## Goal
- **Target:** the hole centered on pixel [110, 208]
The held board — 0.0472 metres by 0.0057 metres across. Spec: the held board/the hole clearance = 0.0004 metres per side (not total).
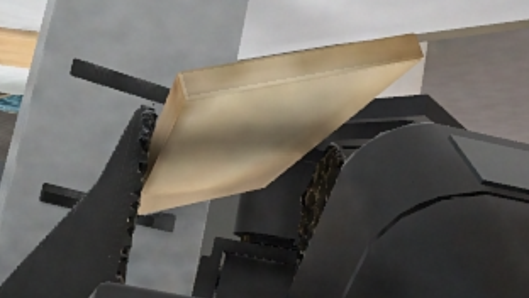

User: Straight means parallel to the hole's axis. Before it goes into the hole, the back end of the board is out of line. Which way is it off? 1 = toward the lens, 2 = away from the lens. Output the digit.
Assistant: 1

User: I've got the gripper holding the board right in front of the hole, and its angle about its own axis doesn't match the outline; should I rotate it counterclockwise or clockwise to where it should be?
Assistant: Rotate it 24° clockwise.

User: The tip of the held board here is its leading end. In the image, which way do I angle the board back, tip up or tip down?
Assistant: Tip up

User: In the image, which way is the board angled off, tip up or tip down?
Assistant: Tip down

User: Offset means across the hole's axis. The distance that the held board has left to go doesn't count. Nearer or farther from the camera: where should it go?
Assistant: nearer

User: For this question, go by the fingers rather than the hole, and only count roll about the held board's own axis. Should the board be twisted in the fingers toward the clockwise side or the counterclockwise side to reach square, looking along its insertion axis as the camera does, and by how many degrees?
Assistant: the clockwise side, 24 degrees
